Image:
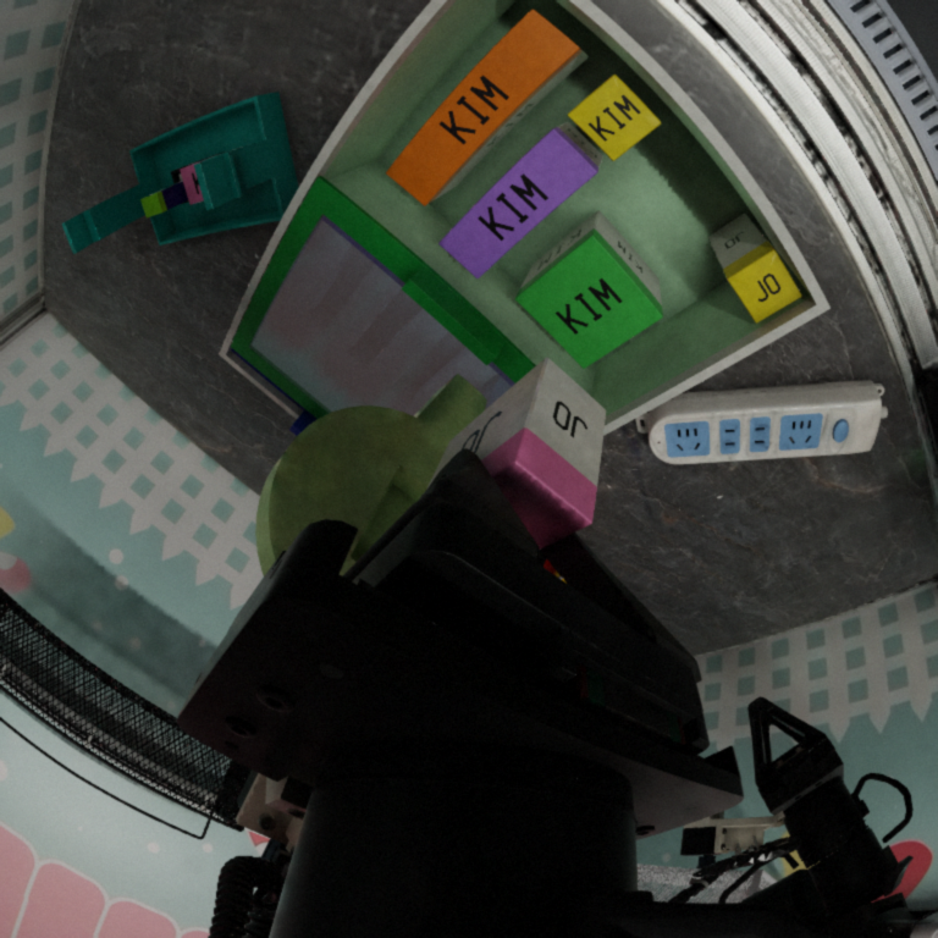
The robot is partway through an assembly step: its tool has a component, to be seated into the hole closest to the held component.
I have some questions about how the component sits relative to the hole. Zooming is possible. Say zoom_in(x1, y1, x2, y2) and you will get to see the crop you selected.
zoom_in(340, 350, 710, 720)
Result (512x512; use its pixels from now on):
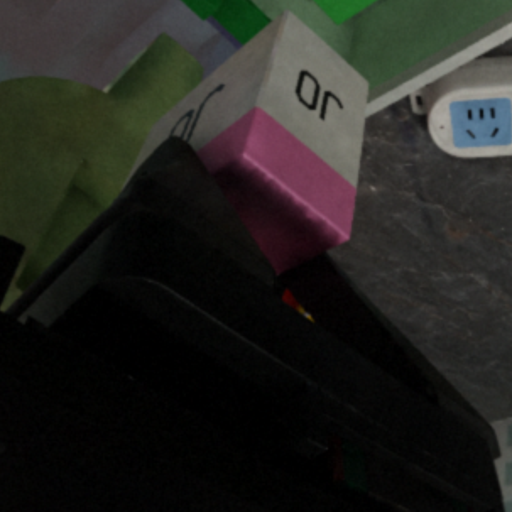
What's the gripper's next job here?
Tilt the component's tail end 4.4° down in the image, pivoting on its leading end. Shift the component 3.5 mm up in the image. Then guide it straight in.
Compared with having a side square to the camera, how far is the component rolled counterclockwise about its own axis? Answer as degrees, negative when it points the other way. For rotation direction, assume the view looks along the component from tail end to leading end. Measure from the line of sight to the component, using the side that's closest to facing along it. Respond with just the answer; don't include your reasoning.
26.2
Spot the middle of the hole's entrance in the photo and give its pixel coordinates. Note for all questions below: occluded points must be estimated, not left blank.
(88, 245)
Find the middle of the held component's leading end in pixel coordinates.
(164, 217)
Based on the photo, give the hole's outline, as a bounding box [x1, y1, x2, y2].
[14, 157, 151, 341]
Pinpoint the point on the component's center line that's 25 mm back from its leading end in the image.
(220, 179)
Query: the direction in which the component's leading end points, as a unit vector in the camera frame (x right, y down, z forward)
[-0.58, 0.44, 0.69]
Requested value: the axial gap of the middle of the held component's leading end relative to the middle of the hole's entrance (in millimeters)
37.1
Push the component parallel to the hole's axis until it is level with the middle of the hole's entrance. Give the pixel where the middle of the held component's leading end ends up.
(94, 254)
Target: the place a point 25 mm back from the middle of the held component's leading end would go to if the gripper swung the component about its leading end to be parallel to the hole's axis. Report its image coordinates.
(224, 185)
